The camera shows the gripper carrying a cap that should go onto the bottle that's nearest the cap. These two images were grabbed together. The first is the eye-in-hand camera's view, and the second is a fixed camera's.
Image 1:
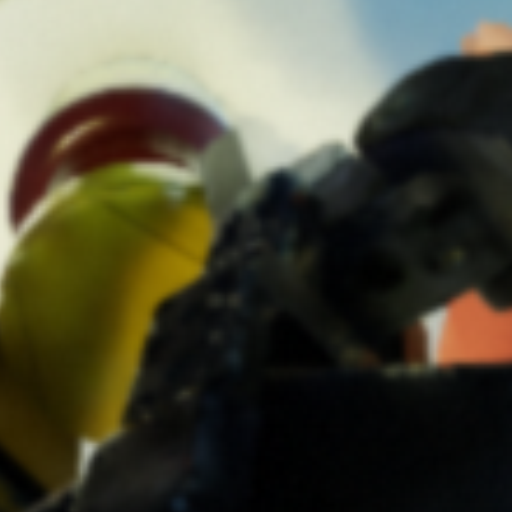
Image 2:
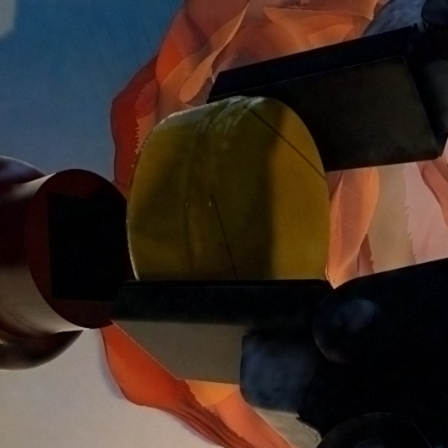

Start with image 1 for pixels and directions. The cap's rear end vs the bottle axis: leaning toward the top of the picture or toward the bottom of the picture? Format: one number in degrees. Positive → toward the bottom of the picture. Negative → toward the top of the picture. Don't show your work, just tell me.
6
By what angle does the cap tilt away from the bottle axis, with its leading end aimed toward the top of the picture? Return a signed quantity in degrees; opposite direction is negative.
6
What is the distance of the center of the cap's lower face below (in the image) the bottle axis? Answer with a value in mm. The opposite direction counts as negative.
0.3
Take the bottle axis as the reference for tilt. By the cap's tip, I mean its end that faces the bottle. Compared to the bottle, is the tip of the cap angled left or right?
Left.
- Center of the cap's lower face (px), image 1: [139, 289]
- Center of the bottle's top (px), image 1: [135, 242]
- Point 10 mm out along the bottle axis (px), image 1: [136, 255]
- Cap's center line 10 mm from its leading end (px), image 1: [141, 314]
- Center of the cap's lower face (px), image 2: [201, 229]
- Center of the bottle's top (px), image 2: [90, 250]
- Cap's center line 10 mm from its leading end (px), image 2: [248, 225]
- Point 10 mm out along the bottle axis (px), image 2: [122, 243]
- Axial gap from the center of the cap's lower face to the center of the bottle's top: 30.1 mm
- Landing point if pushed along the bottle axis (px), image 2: [91, 251]
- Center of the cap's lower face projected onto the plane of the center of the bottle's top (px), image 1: [138, 243]
